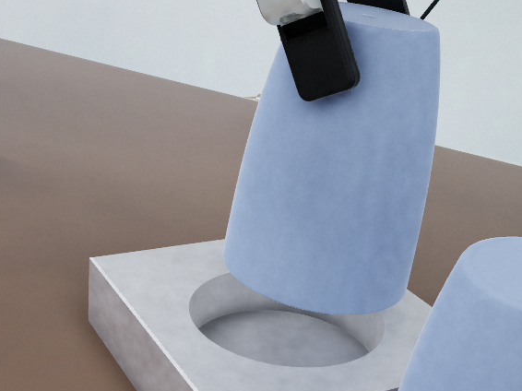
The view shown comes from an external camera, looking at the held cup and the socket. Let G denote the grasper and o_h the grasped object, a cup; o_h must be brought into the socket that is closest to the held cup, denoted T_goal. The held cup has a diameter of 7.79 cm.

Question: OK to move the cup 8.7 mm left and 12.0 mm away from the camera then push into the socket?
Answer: Not yet. That move goes the wrong way. Swing the cup's top 3.6° left, pivoting on its bottom. Shift the cup 8.7 mm left and 12.0 mm toward the camera. Then guide it straight in.
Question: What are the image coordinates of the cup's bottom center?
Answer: (314, 268)
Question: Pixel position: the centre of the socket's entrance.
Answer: (286, 312)
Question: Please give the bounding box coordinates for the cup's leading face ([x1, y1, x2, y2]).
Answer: [222, 228, 405, 315]
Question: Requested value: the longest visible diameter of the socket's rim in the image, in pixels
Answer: 197 px
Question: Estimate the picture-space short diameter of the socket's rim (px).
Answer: 96 px
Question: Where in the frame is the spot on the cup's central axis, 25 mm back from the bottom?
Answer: (325, 213)
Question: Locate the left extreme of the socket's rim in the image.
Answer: (190, 298)
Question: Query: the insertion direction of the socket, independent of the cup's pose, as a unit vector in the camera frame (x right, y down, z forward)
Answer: [-0.09, 0.90, 0.42]
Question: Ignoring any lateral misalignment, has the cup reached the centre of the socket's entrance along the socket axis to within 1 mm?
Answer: No
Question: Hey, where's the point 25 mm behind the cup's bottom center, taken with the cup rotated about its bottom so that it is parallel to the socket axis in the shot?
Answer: (322, 213)
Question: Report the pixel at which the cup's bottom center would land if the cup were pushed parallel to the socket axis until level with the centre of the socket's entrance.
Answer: (309, 302)
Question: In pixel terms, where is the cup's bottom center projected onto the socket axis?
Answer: (291, 277)
